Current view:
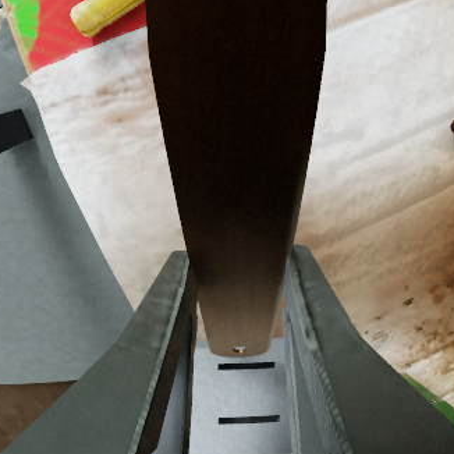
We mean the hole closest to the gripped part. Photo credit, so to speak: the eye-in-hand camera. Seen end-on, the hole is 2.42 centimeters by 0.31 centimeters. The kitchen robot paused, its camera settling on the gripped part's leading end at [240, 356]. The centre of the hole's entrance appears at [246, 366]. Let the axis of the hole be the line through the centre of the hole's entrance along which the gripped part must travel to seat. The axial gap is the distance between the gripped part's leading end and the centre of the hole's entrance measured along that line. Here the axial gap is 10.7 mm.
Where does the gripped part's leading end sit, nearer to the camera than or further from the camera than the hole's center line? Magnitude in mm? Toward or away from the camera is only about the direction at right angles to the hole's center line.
0.5 mm further

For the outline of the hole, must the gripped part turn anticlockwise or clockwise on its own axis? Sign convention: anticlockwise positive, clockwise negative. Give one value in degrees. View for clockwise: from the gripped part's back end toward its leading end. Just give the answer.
+1

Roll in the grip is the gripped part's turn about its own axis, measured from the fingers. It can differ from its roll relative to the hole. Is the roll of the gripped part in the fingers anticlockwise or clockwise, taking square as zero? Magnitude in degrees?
1° anticlockwise

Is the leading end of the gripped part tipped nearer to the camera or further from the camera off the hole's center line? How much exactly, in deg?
8° further

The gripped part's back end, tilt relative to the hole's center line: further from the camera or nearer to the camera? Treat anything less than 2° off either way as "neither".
nearer

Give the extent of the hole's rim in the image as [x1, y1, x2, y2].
[217, 361, 275, 370]

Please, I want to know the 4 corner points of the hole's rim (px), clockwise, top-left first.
[217, 363], [275, 361], [275, 367], [217, 370]

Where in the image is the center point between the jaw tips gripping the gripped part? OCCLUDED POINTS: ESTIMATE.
[239, 263]

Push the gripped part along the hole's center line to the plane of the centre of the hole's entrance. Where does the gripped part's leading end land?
[239, 364]

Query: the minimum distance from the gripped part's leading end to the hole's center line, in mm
3.0
